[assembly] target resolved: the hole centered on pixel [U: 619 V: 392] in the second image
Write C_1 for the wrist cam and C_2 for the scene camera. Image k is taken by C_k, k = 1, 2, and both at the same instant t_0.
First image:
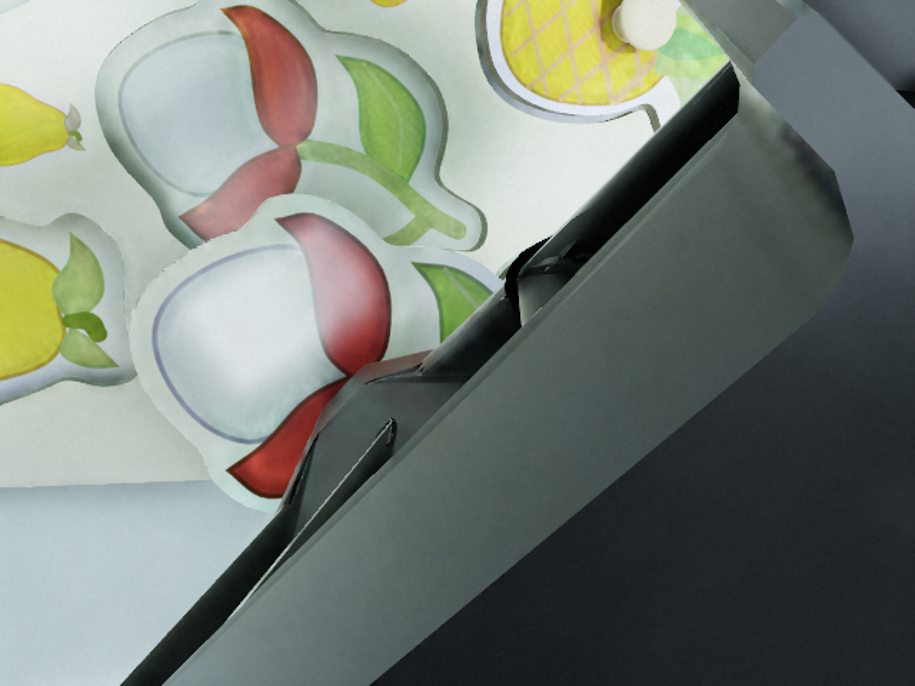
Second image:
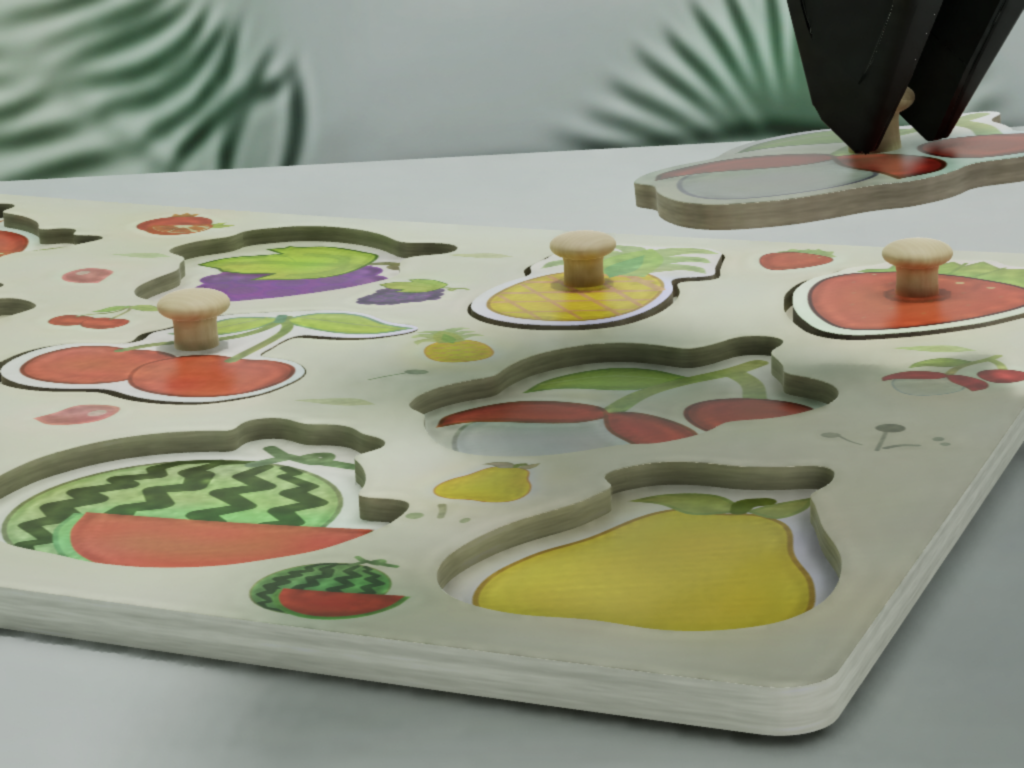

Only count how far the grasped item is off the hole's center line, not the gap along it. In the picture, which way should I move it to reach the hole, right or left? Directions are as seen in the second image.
left

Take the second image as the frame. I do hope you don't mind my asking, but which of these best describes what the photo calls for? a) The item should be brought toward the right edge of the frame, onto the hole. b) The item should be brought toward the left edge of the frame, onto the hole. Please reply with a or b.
b

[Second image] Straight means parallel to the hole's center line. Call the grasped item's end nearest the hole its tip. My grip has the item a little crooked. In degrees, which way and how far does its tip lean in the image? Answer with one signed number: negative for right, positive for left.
-4.6°

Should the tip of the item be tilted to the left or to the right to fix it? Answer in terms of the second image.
The tip should be tilted to the left.

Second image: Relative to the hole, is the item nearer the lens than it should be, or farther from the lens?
Nearer

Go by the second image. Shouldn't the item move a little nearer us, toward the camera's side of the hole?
No

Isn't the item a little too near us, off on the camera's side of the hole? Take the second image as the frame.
Yes
